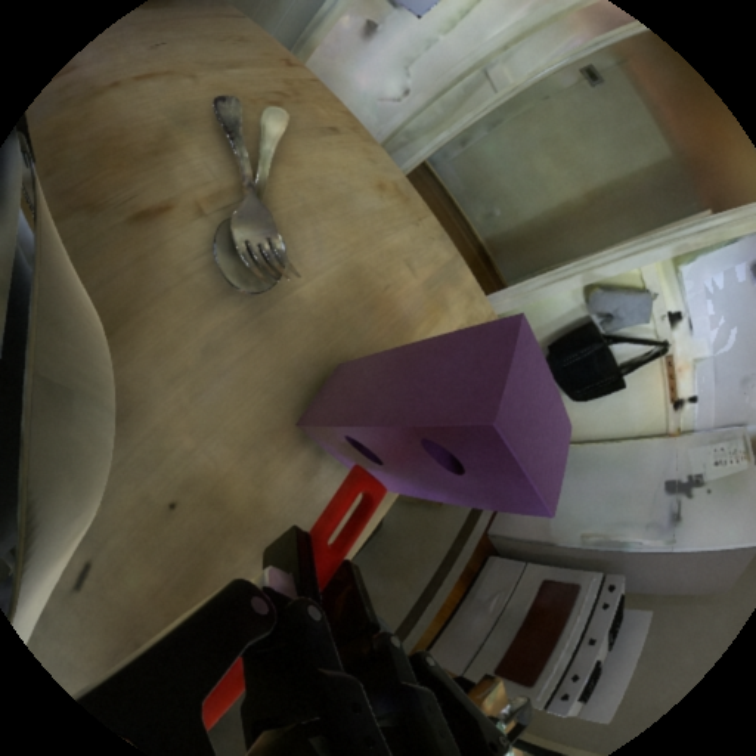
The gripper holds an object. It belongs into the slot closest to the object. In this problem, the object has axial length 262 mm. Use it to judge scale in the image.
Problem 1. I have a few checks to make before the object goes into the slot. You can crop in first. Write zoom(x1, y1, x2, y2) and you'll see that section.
zoom(250, 400, 460, 610)
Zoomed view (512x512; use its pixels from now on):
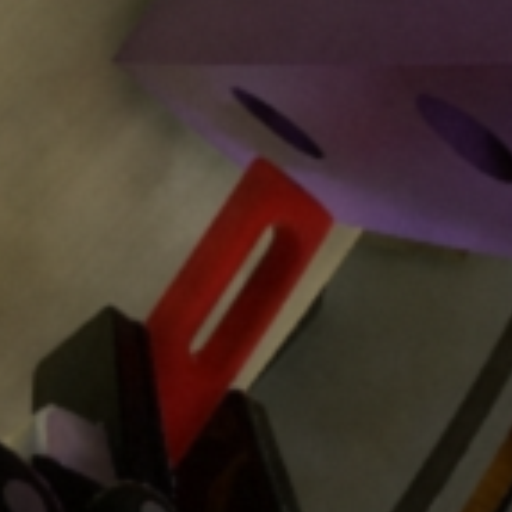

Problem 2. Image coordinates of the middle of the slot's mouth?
(280, 125)

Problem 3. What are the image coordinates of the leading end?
(301, 186)

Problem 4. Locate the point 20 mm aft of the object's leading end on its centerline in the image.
(240, 278)

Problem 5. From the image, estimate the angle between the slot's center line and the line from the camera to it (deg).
73

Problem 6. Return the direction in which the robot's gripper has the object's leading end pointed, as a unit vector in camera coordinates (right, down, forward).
[0.52, -0.70, 0.49]

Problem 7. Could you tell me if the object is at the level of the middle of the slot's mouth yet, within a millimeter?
no

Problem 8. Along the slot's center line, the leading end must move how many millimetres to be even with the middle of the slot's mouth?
7 mm

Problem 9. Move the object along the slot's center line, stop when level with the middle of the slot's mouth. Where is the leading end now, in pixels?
(318, 155)

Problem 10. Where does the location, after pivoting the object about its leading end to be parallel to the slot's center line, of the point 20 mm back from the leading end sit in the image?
(248, 283)

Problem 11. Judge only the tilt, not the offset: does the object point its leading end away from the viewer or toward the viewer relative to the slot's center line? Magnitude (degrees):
0 degrees

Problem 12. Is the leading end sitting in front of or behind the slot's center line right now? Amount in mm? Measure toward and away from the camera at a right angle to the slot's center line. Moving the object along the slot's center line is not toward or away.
5 mm behind

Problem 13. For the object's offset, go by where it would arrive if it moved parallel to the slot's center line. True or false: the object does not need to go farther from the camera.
True
